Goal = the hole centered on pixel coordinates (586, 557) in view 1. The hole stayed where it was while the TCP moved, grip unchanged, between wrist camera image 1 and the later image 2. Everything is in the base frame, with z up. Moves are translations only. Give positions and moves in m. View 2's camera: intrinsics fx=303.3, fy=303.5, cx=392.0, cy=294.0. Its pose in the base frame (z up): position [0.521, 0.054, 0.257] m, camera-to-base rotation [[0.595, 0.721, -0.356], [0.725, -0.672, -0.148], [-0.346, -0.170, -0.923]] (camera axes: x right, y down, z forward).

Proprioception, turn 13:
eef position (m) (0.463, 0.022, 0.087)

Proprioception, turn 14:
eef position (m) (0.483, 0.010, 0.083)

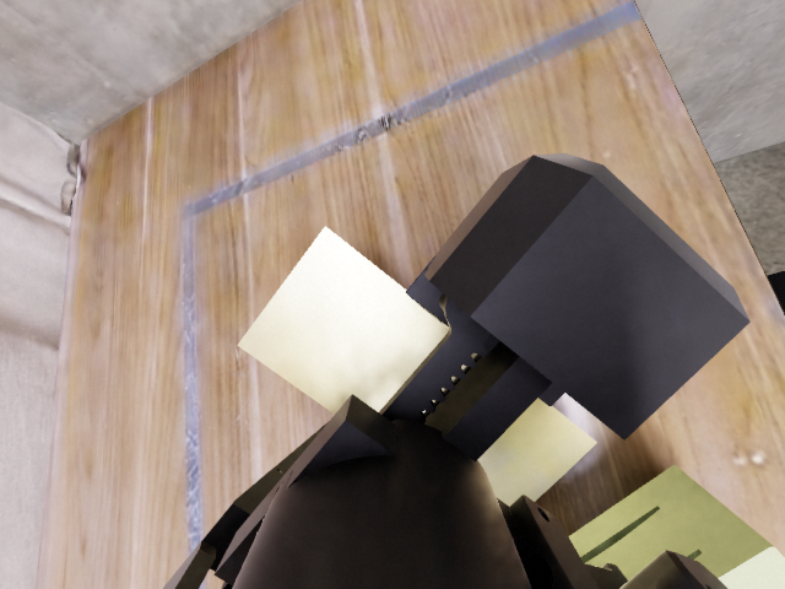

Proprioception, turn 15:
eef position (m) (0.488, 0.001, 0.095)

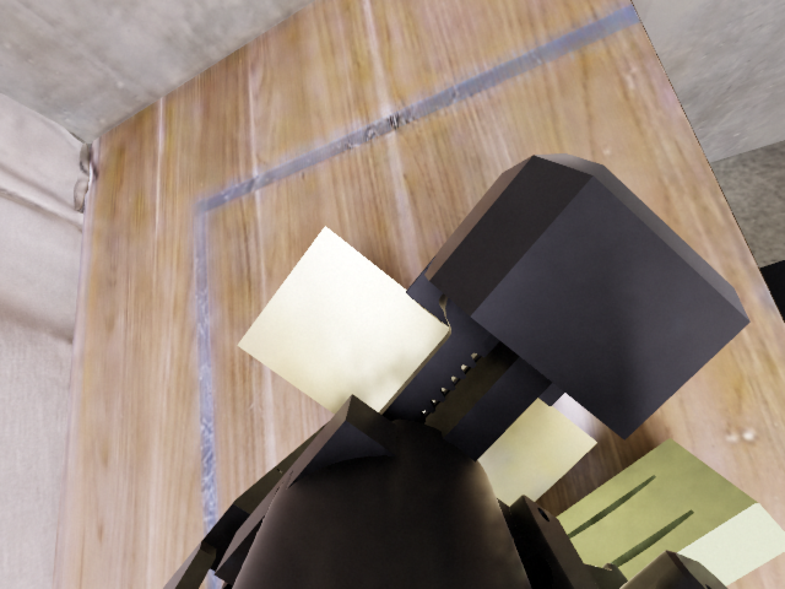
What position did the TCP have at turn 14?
(0.483, 0.010, 0.083)

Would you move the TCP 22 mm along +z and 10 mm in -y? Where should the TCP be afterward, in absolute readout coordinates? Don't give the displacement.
(0.488, -0.009, 0.117)
